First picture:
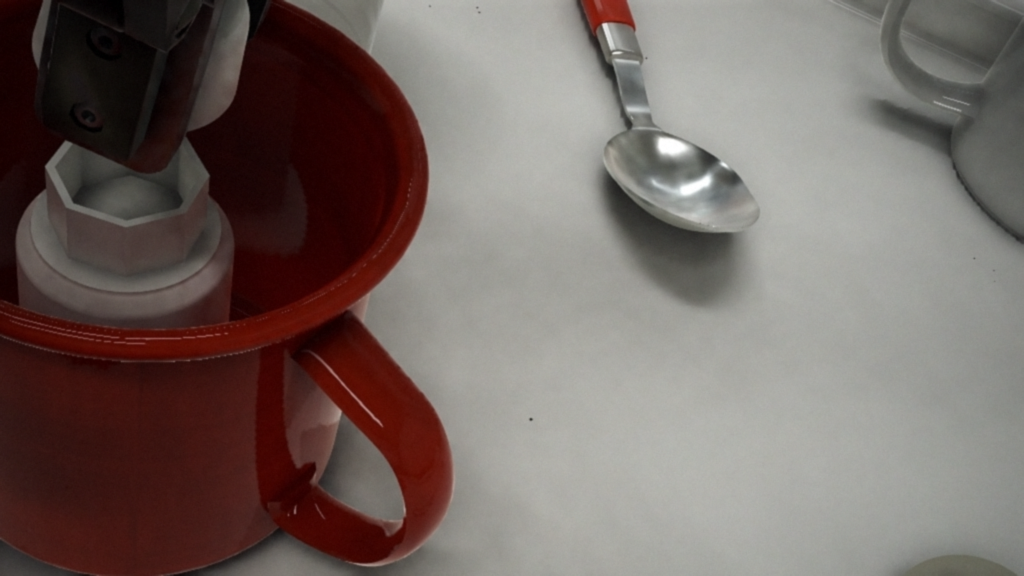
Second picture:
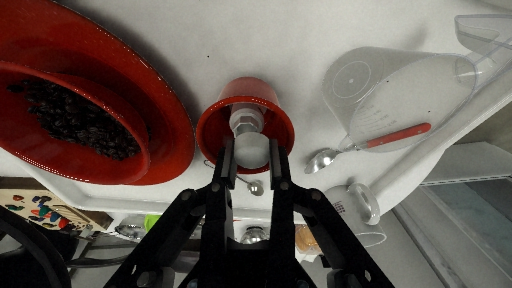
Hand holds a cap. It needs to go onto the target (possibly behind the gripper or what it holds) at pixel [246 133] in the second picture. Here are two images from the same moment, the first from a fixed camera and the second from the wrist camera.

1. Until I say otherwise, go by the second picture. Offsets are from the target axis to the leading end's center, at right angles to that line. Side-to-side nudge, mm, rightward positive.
-5.5 mm

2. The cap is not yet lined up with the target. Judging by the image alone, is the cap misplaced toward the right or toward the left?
Toward the right

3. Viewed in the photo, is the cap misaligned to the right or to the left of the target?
Right

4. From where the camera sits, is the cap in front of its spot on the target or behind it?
in front

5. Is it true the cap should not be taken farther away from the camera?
No

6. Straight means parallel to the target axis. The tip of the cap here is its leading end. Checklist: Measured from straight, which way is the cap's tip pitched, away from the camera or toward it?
The tip is pitched 11° toward the camera.

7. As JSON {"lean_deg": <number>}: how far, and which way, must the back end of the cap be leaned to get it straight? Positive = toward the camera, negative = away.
{"lean_deg": 11}
